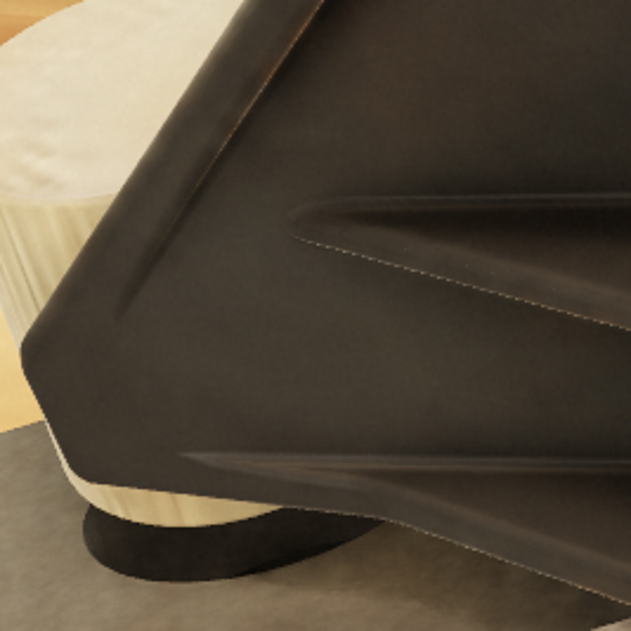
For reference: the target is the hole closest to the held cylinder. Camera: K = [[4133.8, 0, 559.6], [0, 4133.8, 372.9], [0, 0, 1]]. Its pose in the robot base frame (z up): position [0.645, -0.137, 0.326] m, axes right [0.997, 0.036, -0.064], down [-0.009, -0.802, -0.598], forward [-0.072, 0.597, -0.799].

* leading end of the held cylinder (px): (241, 408)
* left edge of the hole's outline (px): (83, 538)
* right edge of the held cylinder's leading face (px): (418, 348)
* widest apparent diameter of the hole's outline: 384 px
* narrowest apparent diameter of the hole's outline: 167 px
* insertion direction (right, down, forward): [0.24, 0.87, 0.43]
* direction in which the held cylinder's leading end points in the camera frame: [0.23, 0.78, 0.58]
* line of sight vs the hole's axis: 64.2 degrees
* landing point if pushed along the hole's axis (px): (261, 470)
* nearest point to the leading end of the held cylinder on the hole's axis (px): (247, 418)
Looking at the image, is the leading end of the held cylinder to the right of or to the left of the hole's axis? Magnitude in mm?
0.2 mm left
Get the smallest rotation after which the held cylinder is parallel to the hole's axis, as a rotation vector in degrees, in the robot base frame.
[-10, -2, -1]
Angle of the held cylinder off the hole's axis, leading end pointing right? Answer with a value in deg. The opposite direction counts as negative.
+1.7
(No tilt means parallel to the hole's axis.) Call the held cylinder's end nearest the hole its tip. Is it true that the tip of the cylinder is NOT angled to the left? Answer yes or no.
yes
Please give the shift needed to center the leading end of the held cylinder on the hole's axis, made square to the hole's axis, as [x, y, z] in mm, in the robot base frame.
[0.7, -1.6, 0.9]
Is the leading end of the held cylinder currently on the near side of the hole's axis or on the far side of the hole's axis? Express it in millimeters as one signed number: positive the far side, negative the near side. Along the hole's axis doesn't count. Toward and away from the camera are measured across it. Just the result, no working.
+1.9
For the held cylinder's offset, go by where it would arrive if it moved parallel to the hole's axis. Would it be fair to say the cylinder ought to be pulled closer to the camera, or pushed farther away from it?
pulled
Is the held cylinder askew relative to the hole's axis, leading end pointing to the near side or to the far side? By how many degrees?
10.2 degrees to the far side
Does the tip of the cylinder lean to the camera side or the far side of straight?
It leans to the far side, by 10.2°.
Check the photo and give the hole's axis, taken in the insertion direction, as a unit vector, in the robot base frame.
[0.20, -0.43, -0.88]
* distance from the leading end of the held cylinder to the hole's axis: 1.9 mm
